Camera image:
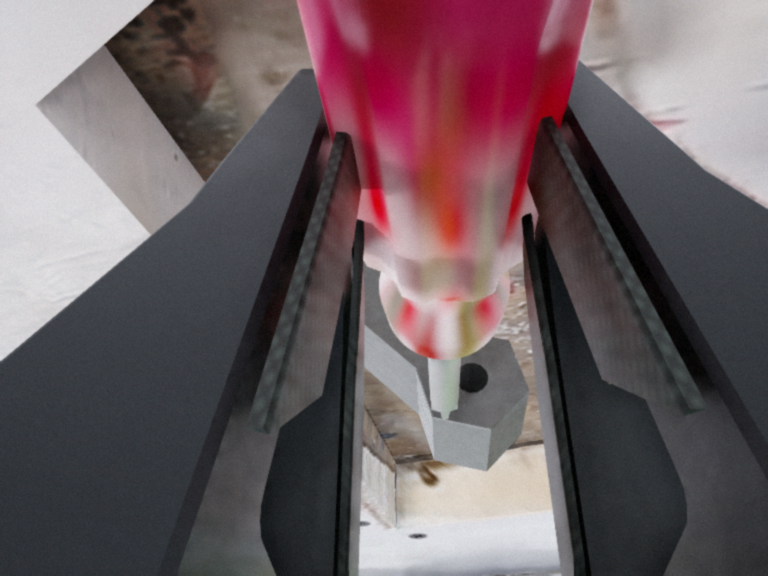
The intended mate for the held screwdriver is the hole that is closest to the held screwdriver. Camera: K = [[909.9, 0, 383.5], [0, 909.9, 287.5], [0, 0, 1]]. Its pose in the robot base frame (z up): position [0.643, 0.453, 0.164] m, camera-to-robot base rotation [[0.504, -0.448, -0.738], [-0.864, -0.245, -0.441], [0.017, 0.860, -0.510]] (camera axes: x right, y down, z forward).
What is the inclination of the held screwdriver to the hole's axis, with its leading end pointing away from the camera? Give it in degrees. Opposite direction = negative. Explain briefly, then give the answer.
Leading end at [444, 410]
50 mm back along its center line: [444, 347]
If it were straight, that would be at [443, 299]
The difference has a component of 45.7 px closer to the camera
At about 5.0 px/mm, that's 45.7 / 5.0 = 9.1 mm
Its tail end leans asin(9.1 / 50) = 10° that way, so its leading end points farther from the camera
So: +10
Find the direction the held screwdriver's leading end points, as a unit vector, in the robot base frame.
[-0.81, -0.55, -0.18]
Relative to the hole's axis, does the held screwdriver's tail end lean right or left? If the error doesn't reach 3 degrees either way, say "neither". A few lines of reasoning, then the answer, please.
Leading end at [444, 410]
50 mm back along its center line: [444, 347]
If it were straight, that would be at [443, 299]
The difference has a component of 2.9 px right
At about 5.69 px/mm, that's 2.9 / 5.69 = 0.5 mm
Its tail end leans asin(0.5 / 50) = 1° that way, so its leading end points left
So: neither
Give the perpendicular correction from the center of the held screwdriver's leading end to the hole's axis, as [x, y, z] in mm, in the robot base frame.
[3.7, -5.6, -8.4]
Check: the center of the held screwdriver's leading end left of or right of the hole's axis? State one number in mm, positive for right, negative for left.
-6.1
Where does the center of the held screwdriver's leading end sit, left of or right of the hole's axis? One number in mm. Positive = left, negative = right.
+6.1
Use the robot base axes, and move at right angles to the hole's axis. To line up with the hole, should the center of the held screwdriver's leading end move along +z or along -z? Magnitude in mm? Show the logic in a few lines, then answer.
Move right ≈ 6.1 mm, along [0.55, -0.83, 0.08]
Move farther from the camera ≈ 8.9 mm, along [0.04, -0.06, -1.00]
z: 6.1 × 0.08 + 8.9 × -1.0 = -8.4 mm
So: 8.4 mm -z
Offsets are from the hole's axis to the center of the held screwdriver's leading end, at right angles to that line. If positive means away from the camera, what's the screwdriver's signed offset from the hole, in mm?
-8.9 mm
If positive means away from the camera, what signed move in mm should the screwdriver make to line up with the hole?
+8.9 mm
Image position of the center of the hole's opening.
[471, 377]
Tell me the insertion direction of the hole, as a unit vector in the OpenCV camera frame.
[0.06, 0.51, 0.86]
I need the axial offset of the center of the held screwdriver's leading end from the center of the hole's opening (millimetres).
1.5
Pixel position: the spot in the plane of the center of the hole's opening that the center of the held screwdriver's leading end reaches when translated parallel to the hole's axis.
[444, 412]
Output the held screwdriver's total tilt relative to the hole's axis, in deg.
11
